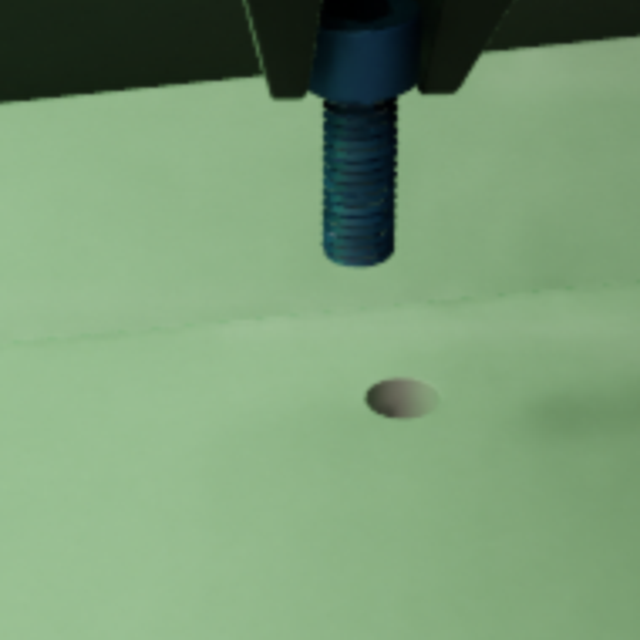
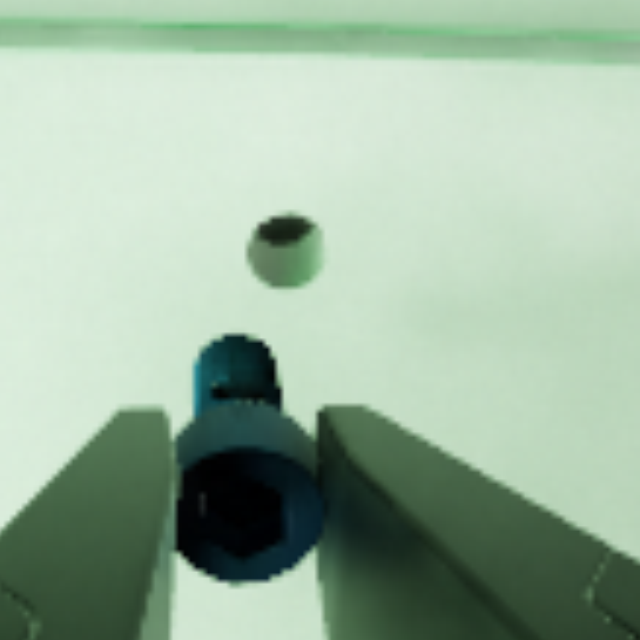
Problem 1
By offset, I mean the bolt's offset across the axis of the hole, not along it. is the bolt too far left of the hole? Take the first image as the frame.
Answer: yes
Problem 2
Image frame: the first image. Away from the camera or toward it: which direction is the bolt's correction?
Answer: Away from the camera.
